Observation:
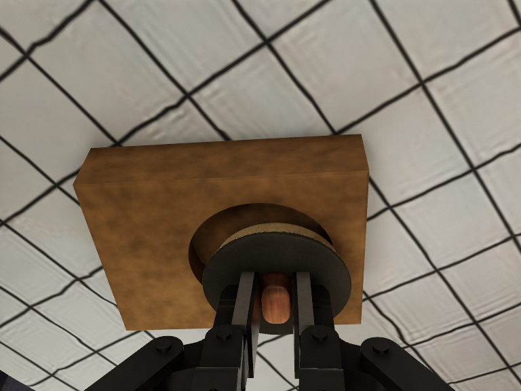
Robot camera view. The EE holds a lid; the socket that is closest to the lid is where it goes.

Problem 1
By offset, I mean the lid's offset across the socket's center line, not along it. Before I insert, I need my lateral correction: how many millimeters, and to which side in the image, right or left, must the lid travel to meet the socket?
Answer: 6.7 mm, left
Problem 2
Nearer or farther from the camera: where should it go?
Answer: nearer
